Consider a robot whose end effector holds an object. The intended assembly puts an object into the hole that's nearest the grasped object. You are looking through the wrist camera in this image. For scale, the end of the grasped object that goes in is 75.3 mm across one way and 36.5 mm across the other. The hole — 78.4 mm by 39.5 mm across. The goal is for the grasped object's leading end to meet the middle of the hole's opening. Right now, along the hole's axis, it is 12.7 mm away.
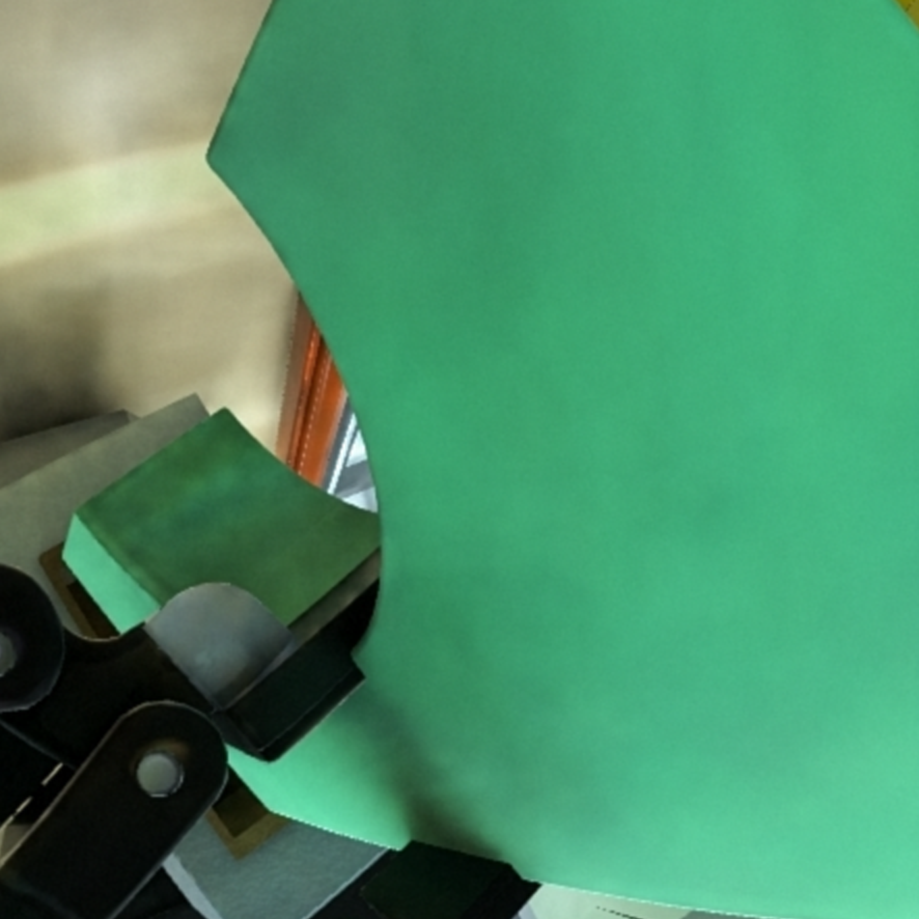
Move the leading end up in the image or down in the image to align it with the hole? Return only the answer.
down

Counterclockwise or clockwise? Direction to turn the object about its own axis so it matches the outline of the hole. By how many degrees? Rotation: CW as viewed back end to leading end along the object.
clockwise, 6°

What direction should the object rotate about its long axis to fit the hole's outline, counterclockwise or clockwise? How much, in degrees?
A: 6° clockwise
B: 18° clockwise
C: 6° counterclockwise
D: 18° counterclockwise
A

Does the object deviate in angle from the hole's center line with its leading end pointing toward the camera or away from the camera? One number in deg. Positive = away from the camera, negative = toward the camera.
1
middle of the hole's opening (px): [209, 665]
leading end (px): [223, 639]
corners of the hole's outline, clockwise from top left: [56, 569], [189, 494], [351, 747], [233, 840]
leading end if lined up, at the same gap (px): [225, 661]
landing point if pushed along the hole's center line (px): [208, 645]
